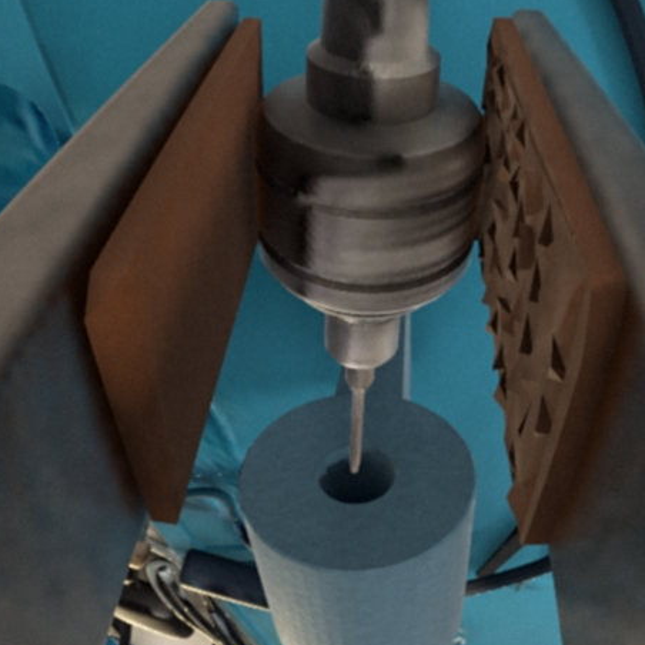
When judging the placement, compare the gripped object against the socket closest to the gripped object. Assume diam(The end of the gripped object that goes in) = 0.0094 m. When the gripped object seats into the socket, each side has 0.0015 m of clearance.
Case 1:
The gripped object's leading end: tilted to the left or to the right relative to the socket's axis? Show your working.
Leading end at [354, 471]
50 mm back along its center line: [369, 195]
If it were straight, that would be at [332, 196]
The difference has a component of 37.0 px to the right
At about 8.89 px/mm, that's 37.0 / 8.89 = 4.2 mm
Its back end leans asin(4.2 / 50) = 5° that way, so its leading end points to the left
Final answer: Left
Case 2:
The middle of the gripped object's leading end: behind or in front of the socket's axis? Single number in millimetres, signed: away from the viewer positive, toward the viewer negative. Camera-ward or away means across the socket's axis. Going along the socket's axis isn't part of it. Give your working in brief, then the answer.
Leading end at [354, 471], socket at [356, 473]
Gap along the axis ≈ 5.1 mm
Pushed straight in, it lands at [355, 490]
Its miss has a component of 16.6 px toward the viewer
Scale that way ≈ 4.86 px/mm
Offset = 16.6 / 4.86 = 3.4 mm
Final answer: -3.4
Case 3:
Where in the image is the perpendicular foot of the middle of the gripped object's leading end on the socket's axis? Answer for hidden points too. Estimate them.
[354, 454]
